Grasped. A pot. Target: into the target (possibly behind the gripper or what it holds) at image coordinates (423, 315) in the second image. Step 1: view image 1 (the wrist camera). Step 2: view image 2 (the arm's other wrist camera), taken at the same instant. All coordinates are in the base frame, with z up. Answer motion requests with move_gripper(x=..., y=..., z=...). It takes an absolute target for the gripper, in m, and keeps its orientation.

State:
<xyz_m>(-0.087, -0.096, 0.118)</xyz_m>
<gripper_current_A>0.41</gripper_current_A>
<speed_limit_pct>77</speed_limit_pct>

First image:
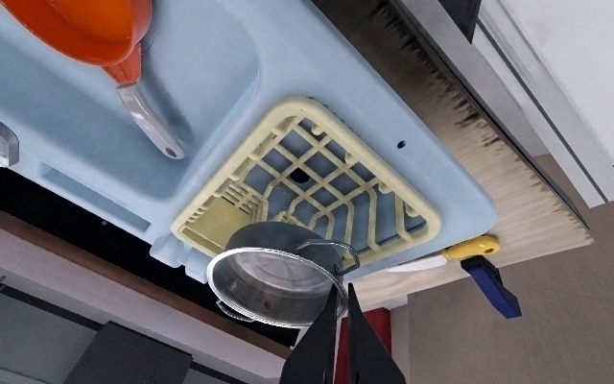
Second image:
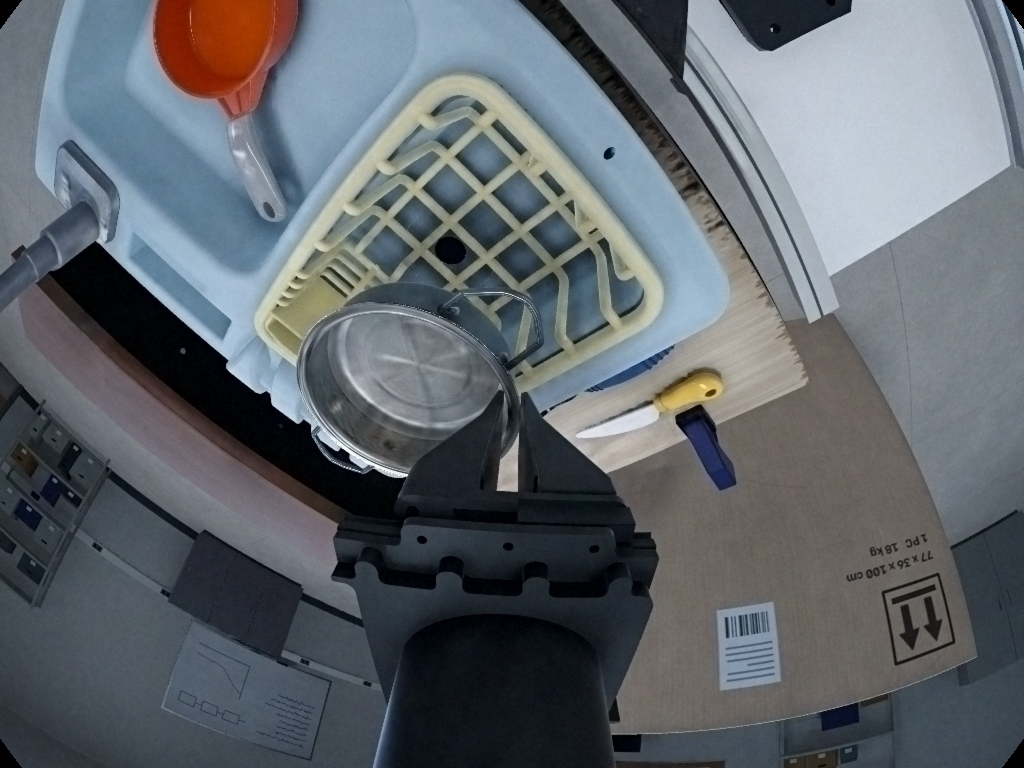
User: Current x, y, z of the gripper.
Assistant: (-0.087, -0.096, 0.118)

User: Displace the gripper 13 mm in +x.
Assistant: move_gripper(x=-0.074, y=-0.096, z=0.118)

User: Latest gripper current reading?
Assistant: 0.41 A
